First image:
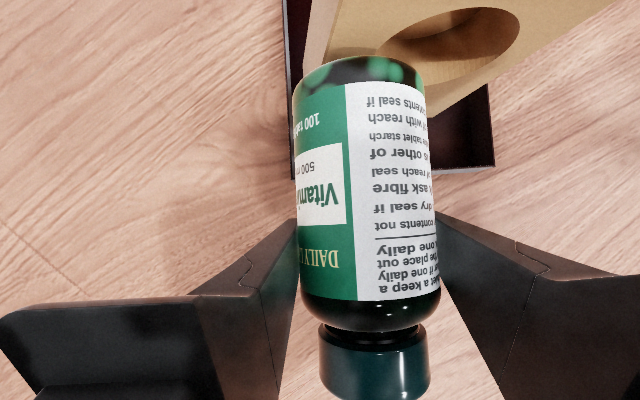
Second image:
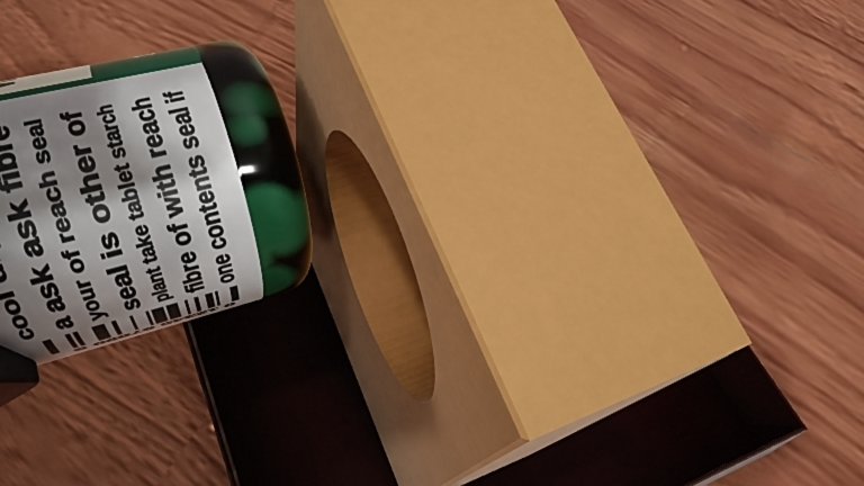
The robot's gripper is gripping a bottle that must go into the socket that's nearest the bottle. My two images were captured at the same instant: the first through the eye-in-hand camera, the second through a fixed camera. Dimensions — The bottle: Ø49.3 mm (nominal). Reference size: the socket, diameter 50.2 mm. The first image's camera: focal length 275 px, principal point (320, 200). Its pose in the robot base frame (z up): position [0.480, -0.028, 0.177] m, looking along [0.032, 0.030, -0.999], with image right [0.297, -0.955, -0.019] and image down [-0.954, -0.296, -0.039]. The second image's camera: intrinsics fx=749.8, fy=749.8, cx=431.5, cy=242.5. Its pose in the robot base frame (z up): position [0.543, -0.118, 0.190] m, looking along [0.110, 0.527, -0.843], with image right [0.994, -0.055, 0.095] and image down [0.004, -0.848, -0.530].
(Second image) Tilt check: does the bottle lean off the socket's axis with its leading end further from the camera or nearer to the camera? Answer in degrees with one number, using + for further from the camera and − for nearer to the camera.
1
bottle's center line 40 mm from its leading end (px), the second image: (63, 215)
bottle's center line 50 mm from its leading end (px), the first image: (363, 215)
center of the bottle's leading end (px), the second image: (280, 163)
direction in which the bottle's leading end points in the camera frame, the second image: [0.91, -0.27, 0.32]
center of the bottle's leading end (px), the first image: (355, 87)
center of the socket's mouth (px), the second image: (374, 268)

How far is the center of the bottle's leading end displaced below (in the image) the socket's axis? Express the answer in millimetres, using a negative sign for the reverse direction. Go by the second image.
-24

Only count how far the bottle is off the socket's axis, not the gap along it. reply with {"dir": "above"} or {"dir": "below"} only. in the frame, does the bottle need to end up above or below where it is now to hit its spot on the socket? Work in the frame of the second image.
{"dir": "below"}

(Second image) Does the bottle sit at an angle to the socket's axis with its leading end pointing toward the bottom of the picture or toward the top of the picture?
down
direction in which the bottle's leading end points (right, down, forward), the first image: [-0.05, -1.00, 0.08]
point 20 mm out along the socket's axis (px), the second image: (265, 305)
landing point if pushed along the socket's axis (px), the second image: (315, 153)
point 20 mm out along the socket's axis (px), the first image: (442, 109)
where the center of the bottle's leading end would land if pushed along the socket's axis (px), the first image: (353, 68)

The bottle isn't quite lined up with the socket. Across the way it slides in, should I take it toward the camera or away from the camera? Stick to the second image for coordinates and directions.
toward

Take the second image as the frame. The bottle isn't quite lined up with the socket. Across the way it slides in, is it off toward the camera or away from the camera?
away
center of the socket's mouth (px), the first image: (437, 56)
